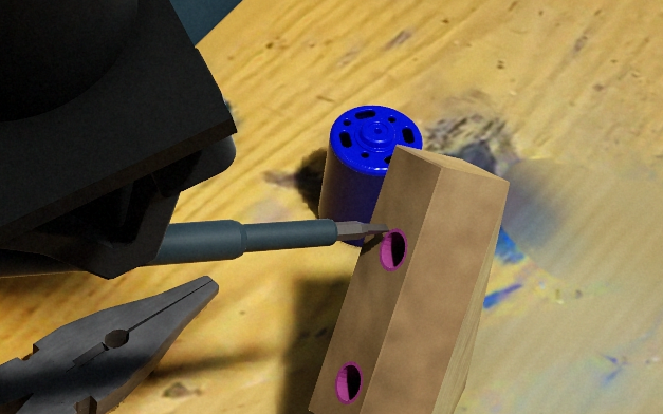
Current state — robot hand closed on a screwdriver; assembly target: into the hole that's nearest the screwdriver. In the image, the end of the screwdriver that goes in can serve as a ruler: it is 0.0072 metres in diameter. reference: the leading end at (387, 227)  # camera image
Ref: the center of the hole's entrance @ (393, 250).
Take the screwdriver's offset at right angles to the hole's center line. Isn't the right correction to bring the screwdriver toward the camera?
Yes
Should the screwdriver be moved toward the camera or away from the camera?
toward the camera
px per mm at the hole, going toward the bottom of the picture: 3.8
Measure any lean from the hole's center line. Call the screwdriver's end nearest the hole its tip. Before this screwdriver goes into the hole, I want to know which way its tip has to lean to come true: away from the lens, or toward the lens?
Away from the lens
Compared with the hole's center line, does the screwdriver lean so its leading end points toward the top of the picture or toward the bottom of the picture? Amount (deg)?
14° up
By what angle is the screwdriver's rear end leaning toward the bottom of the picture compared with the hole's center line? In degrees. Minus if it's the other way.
14
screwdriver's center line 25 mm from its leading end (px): (307, 233)
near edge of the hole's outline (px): (404, 252)
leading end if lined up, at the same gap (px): (387, 248)
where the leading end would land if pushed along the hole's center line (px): (393, 229)
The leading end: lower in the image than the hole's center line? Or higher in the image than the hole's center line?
higher
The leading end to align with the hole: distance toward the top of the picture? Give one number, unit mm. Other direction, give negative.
-5.4
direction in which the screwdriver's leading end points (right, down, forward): [0.84, -0.05, 0.54]
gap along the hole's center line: 2.1 mm
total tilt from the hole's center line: 14°
